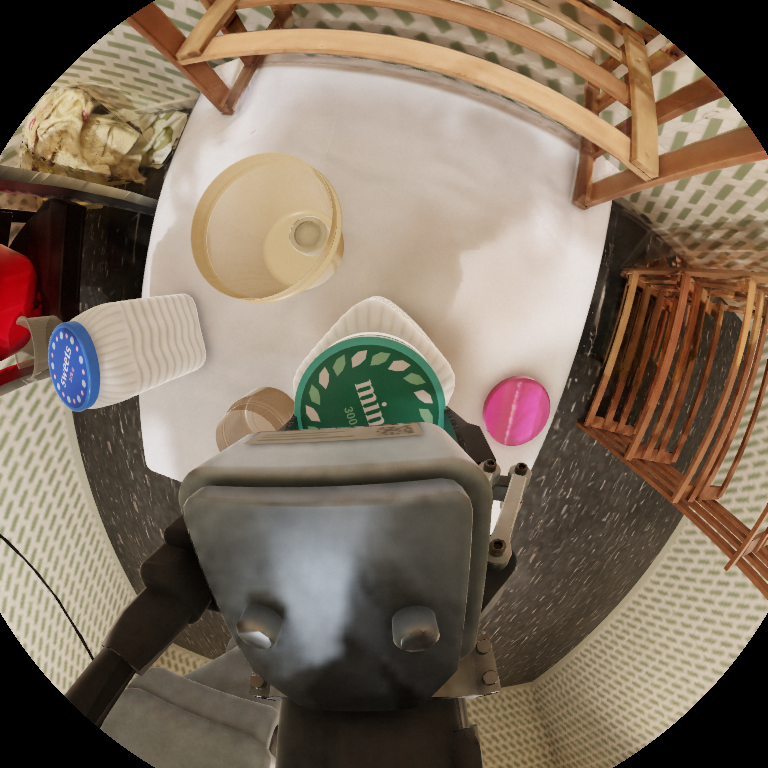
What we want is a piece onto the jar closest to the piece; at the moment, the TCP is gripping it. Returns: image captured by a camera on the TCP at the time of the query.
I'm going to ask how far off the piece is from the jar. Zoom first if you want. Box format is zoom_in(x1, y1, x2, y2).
zoom_in(280, 270, 550, 540)
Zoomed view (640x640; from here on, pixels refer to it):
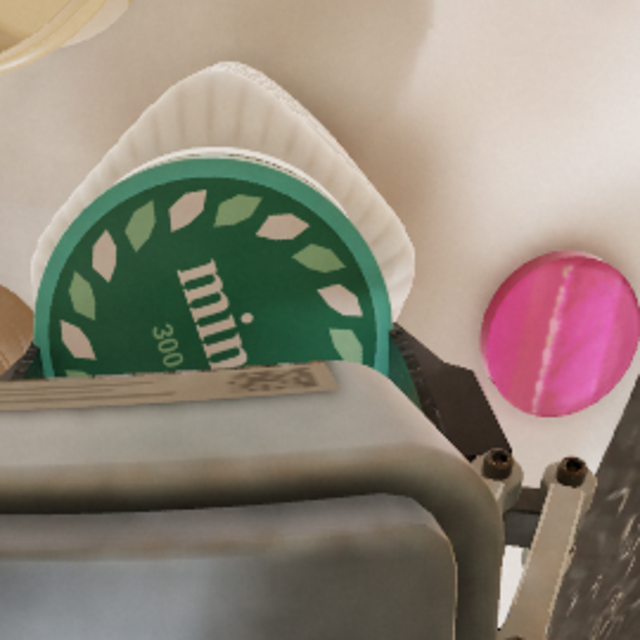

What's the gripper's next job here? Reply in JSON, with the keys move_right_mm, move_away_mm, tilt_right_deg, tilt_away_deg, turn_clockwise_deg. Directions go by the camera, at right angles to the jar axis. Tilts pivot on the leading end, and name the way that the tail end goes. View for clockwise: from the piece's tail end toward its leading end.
{"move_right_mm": 0.2, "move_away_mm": -1.2, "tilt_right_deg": 1, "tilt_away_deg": 5, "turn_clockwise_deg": 0}

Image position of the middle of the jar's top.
[215, 318]

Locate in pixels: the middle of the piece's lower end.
[213, 330]

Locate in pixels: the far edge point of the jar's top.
[199, 460]

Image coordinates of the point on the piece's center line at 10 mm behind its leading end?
[211, 341]

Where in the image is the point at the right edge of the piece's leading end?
[383, 349]

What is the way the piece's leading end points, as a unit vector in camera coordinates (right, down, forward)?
[0.00, -0.18, 0.98]

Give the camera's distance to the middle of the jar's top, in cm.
18.9 cm

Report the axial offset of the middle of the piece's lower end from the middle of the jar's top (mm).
5.7 mm

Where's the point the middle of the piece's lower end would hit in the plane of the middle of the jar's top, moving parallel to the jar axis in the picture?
[214, 322]
